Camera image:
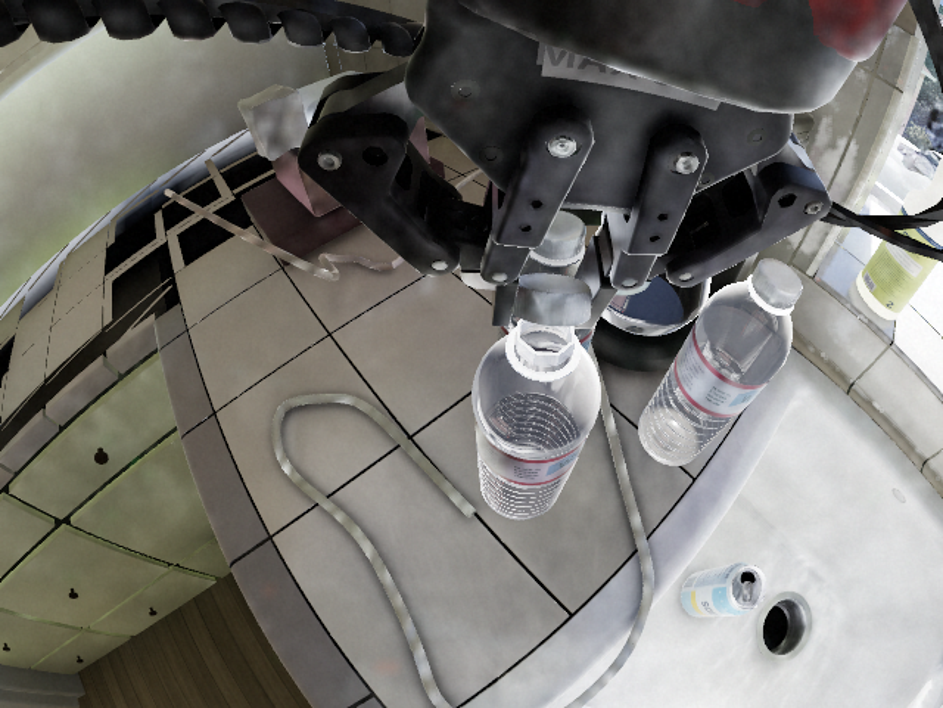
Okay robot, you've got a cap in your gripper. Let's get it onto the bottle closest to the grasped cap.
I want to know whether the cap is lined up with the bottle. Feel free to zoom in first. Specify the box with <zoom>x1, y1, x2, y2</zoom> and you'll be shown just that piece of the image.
<zoom>490, 250, 640, 400</zoom>
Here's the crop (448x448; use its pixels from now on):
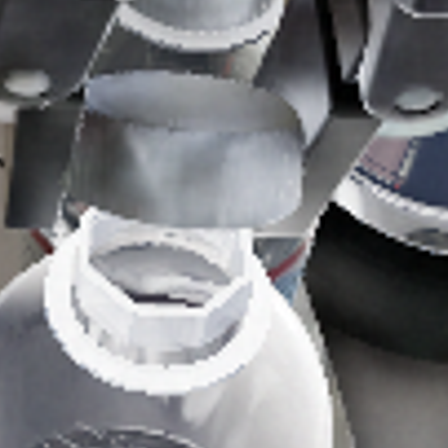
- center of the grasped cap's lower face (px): (178, 187)
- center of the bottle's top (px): (166, 244)
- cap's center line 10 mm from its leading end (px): (186, 110)
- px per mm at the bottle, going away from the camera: 5.8
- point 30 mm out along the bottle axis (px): (189, 79)
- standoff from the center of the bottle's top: 12 mm
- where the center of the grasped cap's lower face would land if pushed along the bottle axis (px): (169, 248)
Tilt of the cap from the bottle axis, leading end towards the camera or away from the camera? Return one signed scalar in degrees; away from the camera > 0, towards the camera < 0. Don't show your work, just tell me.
-29
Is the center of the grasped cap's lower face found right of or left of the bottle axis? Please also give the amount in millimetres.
0 mm
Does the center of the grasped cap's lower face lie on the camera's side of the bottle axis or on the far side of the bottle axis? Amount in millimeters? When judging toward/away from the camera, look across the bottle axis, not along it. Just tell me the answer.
0 mm
